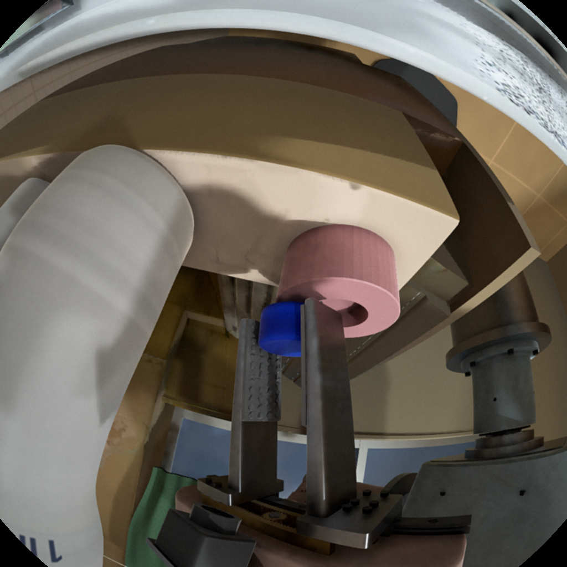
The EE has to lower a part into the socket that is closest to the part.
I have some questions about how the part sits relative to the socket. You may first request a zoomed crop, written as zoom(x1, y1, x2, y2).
zoom(190, 190, 440, 440)
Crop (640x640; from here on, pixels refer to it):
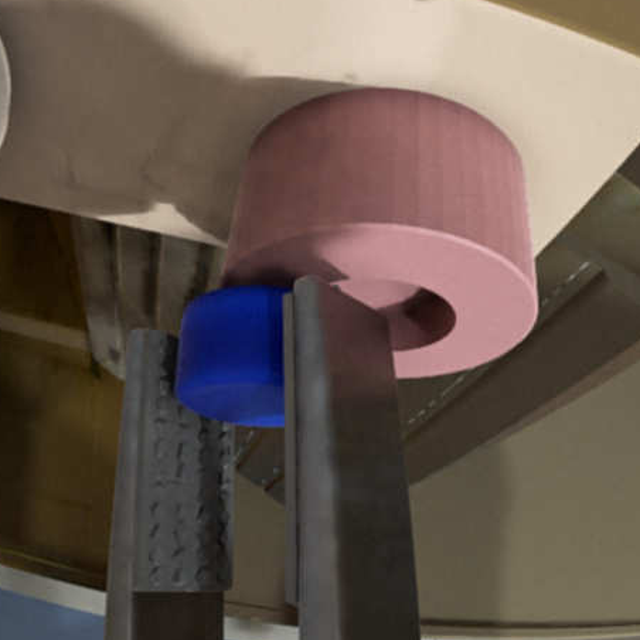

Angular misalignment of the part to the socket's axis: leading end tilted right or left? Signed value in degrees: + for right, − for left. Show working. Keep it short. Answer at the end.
Leading end at [263, 323]
10 mm back along its center line: [260, 371]
If it were straight, that would be at [255, 370]
The difference has a component of 5.2 px right
At about 5.33 px/mm, that's 5.2 / 5.33 = 1.0 mm
Its back end leans asin(1.0 / 10) = 6° that way, so its leading end points left
Answer: -6

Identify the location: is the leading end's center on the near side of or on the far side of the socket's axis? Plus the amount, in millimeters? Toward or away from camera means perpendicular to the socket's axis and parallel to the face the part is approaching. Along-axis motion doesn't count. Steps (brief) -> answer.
Leading end at [263, 323], socket at [376, 319]
Gap along the axis ≈ 5.5 mm
Pushed straight in, it lands at [267, 298]
Its miss has a component of 8.0 px to the near side
Scale that way ≈ 2.31 px/mm
Offset = 8.0 / 2.31 = 3.5 mm
Answer: Near side, 3.5 mm

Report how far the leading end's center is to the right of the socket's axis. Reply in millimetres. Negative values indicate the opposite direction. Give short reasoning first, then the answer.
Leading end at [263, 323], socket at [376, 319]
Gap along the axis ≈ 5.5 mm
Pushed straight in, it lands at [267, 298]
Its miss has a component of 111.3 px left
Scale that way ≈ 5.02 px/mm
Offset = 111.3 / 5.02 = 22.2 mm
Answer: -22.2
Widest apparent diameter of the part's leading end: 162 px
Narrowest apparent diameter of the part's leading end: 67 px
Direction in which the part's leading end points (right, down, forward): [0.07, -0.85, 0.52]
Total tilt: 6°
